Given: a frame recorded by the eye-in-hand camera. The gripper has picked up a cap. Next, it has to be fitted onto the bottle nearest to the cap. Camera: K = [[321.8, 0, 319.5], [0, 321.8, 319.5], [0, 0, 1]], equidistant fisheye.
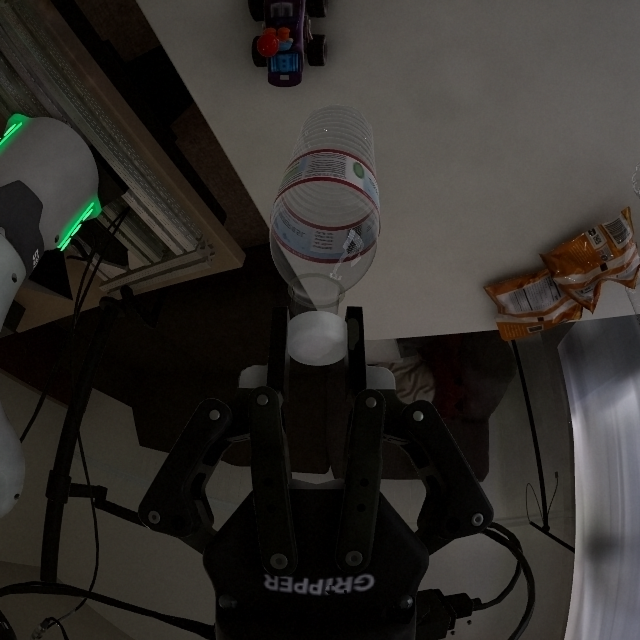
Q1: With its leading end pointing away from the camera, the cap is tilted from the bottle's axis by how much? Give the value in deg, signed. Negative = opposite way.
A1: +7
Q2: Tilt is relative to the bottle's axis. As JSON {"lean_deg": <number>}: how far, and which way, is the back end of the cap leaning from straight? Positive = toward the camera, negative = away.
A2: {"lean_deg": 7}
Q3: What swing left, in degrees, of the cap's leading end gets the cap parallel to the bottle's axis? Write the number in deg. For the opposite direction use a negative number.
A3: -4
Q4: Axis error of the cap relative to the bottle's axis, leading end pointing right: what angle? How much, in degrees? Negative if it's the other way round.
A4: -4
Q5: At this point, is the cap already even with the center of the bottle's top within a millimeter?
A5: No
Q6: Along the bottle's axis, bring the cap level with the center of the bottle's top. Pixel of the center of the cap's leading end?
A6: [319, 313]
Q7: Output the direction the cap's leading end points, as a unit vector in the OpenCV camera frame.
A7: [0.01, -0.79, 0.61]
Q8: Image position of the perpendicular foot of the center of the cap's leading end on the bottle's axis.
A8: [311, 326]
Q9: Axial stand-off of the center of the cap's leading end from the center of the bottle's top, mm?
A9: 8.8 mm
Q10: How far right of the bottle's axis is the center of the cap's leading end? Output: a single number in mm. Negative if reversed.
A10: +2.8
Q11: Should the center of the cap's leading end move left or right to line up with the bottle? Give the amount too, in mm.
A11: Left, 2.8 mm
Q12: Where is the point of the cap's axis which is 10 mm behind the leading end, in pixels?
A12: [317, 348]
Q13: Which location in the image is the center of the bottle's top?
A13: [314, 310]
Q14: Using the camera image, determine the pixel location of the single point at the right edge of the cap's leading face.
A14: [348, 331]
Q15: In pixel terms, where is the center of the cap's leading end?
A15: [317, 329]
